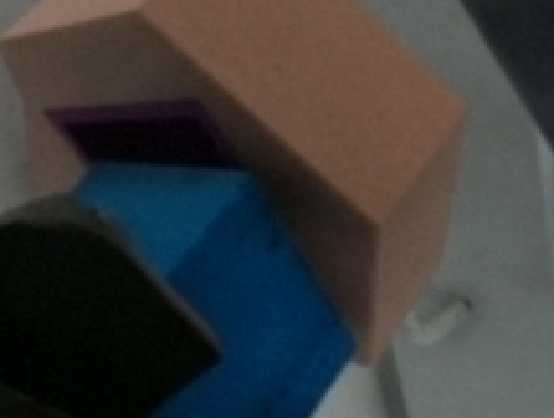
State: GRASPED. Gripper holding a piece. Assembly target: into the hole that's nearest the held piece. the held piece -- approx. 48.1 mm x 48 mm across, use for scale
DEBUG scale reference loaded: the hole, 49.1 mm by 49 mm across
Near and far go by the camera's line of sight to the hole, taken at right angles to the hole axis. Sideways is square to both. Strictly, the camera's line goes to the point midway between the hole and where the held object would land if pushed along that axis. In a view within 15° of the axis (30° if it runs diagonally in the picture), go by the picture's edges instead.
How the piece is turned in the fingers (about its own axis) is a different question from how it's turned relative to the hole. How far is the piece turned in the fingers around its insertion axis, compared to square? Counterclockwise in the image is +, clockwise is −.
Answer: -14°

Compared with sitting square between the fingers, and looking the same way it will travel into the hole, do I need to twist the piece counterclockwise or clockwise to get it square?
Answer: counterclockwise

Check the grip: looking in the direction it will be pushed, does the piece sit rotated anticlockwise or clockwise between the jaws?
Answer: It sits rotated clockwise between the jaws.

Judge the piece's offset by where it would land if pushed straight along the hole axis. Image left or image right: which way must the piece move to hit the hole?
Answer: Image left

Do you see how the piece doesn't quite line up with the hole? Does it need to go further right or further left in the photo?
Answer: It needs to go further left.

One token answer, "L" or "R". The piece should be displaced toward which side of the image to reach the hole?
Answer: L

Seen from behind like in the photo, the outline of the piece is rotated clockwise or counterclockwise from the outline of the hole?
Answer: clockwise

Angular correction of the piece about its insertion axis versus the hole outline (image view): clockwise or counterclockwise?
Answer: counterclockwise

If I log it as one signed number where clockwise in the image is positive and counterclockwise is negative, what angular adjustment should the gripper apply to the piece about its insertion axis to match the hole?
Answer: -3°
